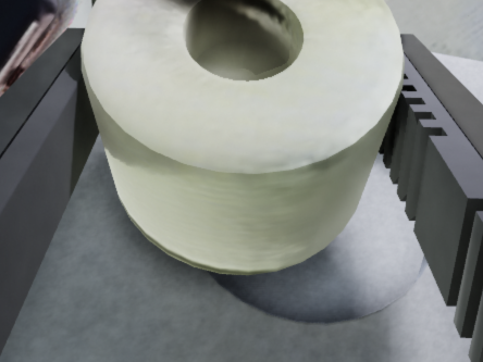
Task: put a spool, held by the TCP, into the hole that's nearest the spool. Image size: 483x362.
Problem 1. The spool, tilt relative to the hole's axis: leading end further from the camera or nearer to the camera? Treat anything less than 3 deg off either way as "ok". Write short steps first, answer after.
If it were straight, the spool would be seen about 30° from end-on
It's seen about 32° from end-on
Its tail end leans 32 - 30 = 2° further from the camera, so its leading end points nearer to the camera
Answer: ok
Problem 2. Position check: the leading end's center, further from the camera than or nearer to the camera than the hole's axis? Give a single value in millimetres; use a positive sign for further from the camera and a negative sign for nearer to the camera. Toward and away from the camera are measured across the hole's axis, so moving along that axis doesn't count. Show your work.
Leading end at (239, 155), hole at (308, 186)
Gap along the axis ≈ 6.3 mm
Pushed straight in, it lands at (239, 173)
Its miss has a component of 4.0 px further from the camera
Scale that way ≈ 5.09 px/mm
Offset = 4.0 / 5.09 = 0.8 mm
Answer: +0.8
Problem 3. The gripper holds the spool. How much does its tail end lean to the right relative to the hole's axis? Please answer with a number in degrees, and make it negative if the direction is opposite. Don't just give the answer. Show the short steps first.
Leading end at (239, 155)
30 mm back along its center line: (244, 32)
If it were straight, that would be at (242, 37)
The difference has a component of 0.2 px to the right
At about 7.77 px/mm, that's 0.2 / 7.77 = 0.0 mm
Its tail end leans asin(0.0 / 30) = 0° that way
Answer: 0
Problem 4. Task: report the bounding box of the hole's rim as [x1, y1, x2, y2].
[176, 80, 442, 322]
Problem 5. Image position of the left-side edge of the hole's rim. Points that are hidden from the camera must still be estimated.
(176, 169)
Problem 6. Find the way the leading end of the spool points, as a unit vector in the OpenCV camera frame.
[-0.02, 0.60, 0.80]
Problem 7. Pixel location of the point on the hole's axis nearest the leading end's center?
(312, 168)
